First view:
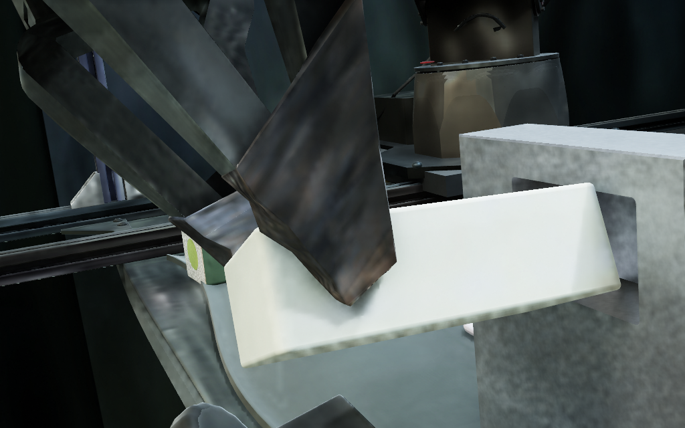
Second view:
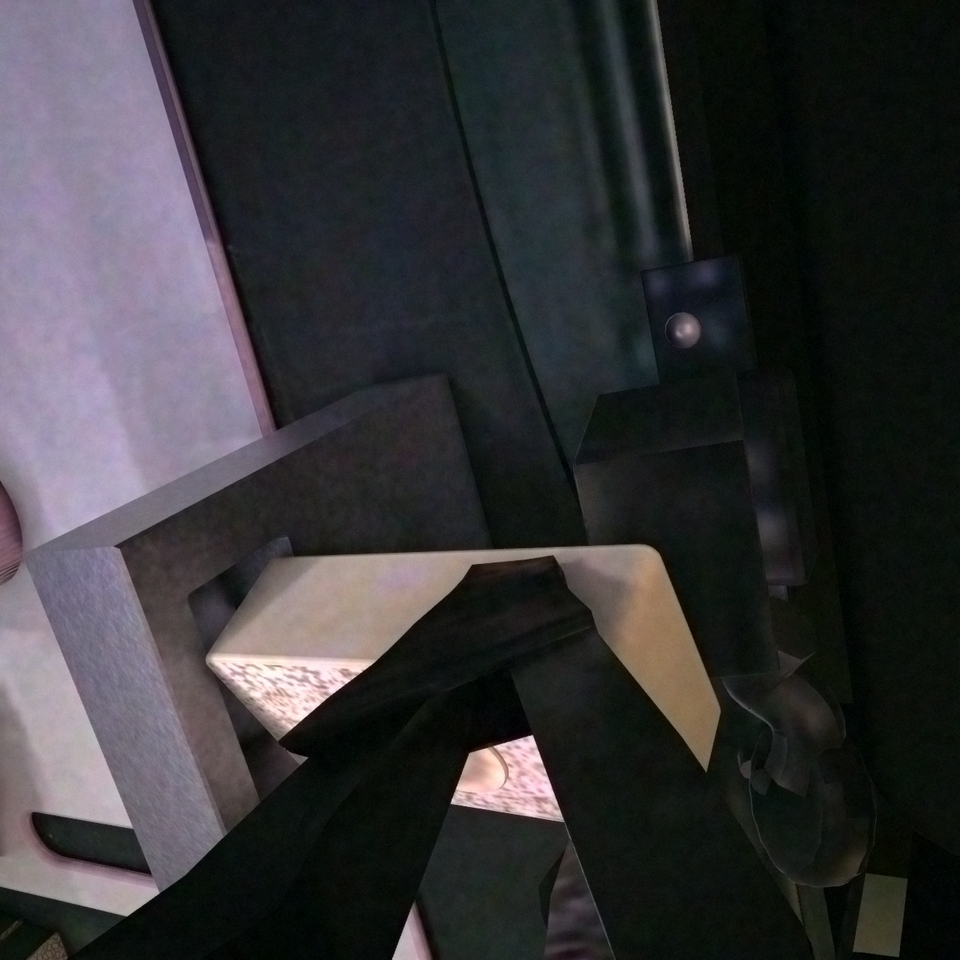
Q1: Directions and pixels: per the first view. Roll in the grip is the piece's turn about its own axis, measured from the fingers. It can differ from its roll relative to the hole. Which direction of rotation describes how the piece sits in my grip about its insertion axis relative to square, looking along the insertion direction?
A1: Counterclockwise
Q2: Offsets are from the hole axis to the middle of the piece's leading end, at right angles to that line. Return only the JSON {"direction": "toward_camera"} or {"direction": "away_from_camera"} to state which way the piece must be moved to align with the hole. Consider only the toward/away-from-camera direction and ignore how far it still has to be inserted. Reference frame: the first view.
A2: {"direction": "toward_camera"}
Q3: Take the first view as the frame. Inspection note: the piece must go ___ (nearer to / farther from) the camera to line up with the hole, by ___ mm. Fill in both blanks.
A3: Nearer to, 2.0 mm
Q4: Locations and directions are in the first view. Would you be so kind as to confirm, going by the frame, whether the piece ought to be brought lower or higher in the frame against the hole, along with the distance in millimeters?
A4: Higher, 1.0 mm
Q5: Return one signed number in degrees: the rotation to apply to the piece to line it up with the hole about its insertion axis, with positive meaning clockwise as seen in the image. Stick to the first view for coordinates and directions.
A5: 23
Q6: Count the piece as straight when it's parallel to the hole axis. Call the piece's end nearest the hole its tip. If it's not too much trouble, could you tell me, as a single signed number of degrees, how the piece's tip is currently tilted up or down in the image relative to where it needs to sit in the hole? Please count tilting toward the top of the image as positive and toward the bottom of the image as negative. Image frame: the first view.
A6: -3°
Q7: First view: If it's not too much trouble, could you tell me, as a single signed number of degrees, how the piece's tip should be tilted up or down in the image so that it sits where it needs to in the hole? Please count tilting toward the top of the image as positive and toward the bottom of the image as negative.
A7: +3°
